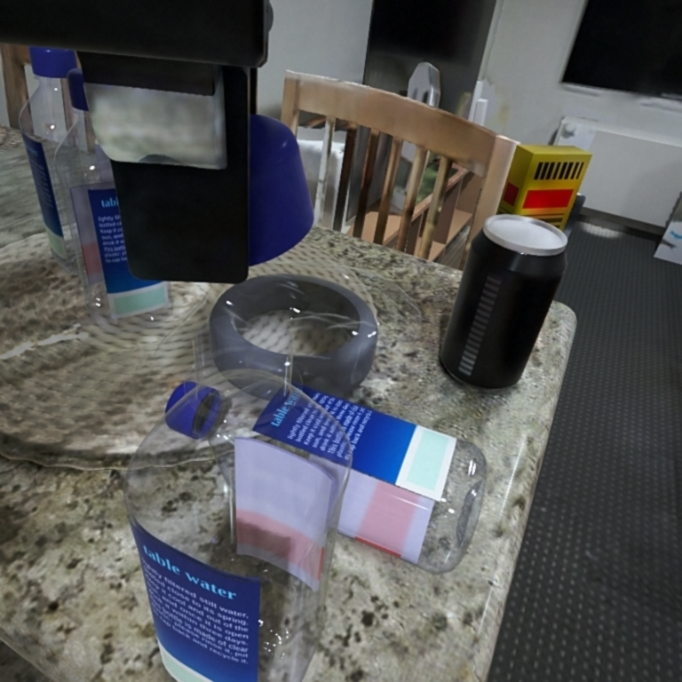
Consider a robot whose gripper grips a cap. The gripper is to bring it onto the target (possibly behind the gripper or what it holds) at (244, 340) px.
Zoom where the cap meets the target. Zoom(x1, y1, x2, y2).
zoom(80, 140, 390, 450)
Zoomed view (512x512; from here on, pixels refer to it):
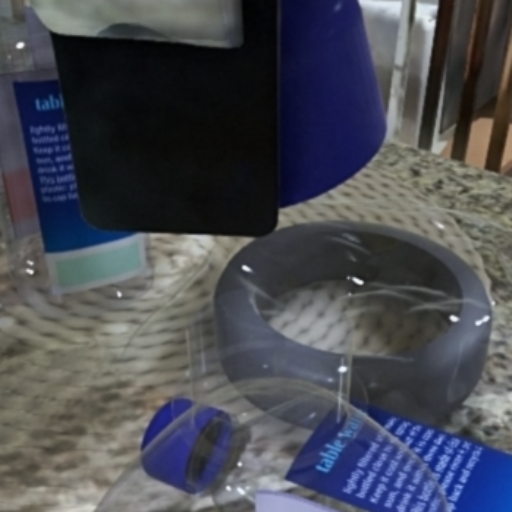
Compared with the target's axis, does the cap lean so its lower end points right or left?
right
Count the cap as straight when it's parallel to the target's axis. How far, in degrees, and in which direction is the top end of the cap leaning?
15° to the left
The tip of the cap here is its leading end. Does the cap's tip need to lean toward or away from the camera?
It needs to lean toward the camera.
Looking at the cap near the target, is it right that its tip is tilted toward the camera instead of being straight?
No
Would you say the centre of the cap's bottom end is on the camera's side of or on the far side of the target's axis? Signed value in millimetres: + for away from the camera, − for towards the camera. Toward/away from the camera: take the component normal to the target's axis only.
-1.5
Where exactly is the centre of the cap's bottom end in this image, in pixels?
(271, 146)
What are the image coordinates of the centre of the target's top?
(271, 330)
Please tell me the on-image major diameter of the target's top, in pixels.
166
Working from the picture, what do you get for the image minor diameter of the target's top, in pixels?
97
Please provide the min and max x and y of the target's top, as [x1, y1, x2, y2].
[186, 285, 352, 382]
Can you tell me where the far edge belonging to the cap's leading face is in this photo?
(268, 91)
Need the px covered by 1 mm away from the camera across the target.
3.8
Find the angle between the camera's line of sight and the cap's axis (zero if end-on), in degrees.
61
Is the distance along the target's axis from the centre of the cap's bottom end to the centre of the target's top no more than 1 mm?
no
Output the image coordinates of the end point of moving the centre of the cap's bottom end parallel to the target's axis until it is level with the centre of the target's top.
(272, 336)
